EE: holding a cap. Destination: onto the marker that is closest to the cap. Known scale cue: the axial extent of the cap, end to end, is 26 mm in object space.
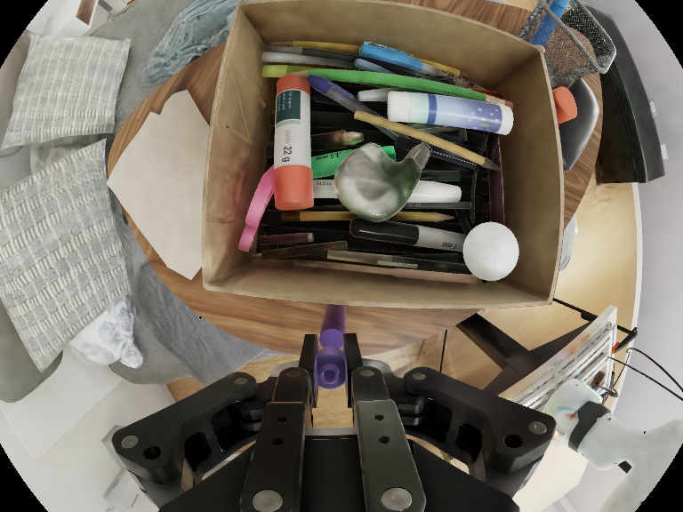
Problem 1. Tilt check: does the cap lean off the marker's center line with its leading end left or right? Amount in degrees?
0°
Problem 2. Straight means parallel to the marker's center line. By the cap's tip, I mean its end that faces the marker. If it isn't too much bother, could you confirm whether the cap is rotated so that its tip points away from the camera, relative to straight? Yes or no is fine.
Yes
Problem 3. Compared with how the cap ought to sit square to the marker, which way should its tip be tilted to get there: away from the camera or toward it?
Toward it
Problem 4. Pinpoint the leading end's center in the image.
(330, 359)
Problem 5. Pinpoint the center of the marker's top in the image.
(332, 340)
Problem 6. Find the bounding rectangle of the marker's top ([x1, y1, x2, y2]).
[319, 328, 344, 351]
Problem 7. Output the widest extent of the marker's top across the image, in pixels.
25 px
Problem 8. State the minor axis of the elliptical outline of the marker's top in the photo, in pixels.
23 px
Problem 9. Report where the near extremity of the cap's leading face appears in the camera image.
(331, 345)
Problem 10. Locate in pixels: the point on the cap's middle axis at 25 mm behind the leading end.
(330, 374)
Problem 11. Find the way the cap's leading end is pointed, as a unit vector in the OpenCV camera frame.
[-0.02, 0.09, 1.00]
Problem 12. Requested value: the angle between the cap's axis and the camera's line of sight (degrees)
17°
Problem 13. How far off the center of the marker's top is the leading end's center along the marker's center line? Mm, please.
21.2 mm
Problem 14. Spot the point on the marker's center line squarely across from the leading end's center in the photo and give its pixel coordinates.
(331, 355)
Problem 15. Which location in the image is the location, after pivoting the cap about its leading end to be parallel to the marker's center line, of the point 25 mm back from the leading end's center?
(329, 384)
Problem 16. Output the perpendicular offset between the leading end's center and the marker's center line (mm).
2.4 mm
